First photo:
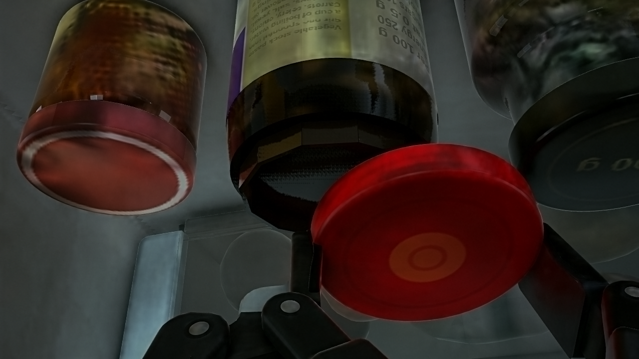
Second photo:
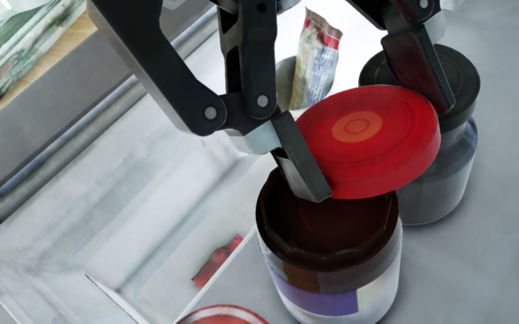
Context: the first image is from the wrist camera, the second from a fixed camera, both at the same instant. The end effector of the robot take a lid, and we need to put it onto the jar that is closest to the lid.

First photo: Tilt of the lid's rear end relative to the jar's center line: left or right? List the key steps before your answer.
Leading end at (420, 229)
10 mm back along its center line: (426, 255)
If it were straight, that would be at (425, 260)
The difference has a component of 1.6 px right
At about 3.64 px/mm, that's 1.6 / 3.64 = 0.4 mm
Its rear end leans asin(0.4 / 10) = 2° that way, so its leading end points left
Answer: right
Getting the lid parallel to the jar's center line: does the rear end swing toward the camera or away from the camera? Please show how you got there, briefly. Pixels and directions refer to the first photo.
Leading end at (420, 229)
10 mm back along its center line: (426, 255)
If it were straight, that would be at (425, 260)
The difference has a component of 3.9 px toward the camera
At about 1.46 px/mm, that's 3.9 / 1.46 = 2.7 mm
Its rear end leans asin(2.7 / 10) = 16° that way, so its leading end points away from the camera
Answer: away
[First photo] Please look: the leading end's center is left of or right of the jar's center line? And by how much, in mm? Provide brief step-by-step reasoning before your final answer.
Leading end at (420, 229), jar at (333, 197)
Gap along the axis ≈ 12.4 mm
Pushed straight on, it lands at (415, 192)
Its miss has a component of 82.2 px right
Scale that way ≈ 3.31 px/mm
Offset = 82.2 / 3.31 = 24.8 mm
Answer: right, 24.8 mm
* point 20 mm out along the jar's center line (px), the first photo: (336, 257)
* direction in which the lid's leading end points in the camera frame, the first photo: [-0.03, -0.67, 0.74]
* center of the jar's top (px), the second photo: (323, 197)
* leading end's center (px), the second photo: (361, 146)
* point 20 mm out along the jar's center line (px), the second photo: (319, 170)
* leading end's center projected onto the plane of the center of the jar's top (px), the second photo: (362, 163)
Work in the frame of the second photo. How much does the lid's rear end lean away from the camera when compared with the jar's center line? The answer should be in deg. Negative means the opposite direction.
+13
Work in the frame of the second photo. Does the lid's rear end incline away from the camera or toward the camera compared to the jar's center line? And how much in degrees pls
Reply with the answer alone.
away, 13 degrees
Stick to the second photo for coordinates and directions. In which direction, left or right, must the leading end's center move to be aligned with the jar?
left
